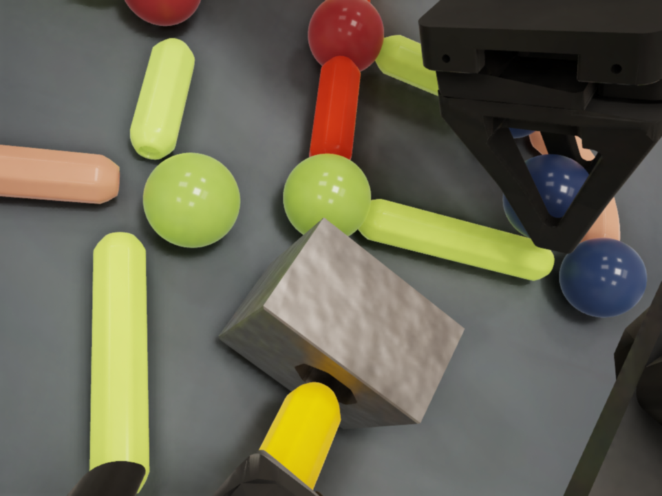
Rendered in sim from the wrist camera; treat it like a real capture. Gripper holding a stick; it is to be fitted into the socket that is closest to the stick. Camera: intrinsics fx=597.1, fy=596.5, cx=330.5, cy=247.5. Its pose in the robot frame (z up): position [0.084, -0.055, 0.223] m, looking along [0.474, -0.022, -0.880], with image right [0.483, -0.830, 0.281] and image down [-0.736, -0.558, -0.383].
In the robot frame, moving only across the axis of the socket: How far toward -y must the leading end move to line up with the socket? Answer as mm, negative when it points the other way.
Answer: 0
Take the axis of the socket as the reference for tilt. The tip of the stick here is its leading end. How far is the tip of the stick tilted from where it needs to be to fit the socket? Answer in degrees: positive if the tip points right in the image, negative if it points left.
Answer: -4.5°
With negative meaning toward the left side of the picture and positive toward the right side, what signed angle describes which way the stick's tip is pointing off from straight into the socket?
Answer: -4.5°
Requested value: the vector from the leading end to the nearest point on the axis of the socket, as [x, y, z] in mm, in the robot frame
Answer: [0.0, 0.2, 1.9]
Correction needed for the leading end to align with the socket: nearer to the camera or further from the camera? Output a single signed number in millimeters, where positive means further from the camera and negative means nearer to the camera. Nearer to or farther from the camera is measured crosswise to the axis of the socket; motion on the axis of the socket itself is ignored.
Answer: -2
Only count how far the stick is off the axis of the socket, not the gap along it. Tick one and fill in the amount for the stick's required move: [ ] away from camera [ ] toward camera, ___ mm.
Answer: Toward camera, 2 mm
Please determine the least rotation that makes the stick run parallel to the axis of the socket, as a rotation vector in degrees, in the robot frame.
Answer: [0, -21, -2]
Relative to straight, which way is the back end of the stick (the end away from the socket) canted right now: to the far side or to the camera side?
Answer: Camera side
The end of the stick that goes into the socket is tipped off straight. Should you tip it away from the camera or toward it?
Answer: toward
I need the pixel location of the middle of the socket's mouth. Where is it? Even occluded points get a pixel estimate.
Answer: [325, 384]
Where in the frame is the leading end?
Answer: [320, 393]
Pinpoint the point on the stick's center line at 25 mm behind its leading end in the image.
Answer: [291, 457]
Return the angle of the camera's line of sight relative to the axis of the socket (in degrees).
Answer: 73.0 degrees
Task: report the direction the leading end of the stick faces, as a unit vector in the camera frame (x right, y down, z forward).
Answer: [0.33, -0.57, 0.76]
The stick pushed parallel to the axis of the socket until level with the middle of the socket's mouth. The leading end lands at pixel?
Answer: [324, 386]
